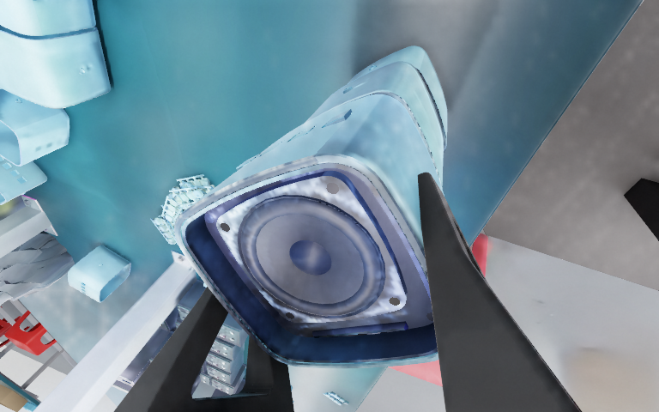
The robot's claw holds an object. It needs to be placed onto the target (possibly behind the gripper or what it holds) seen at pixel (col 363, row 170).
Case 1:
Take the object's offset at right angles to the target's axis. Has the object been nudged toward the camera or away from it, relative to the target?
Toward it
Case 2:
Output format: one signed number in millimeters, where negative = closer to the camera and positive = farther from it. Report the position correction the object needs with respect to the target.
8.2
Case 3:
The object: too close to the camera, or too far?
Too close
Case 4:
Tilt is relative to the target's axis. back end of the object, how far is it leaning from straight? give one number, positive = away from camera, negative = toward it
-6°
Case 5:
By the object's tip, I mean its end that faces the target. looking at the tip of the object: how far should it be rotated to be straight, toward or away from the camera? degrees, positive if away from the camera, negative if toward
-6°
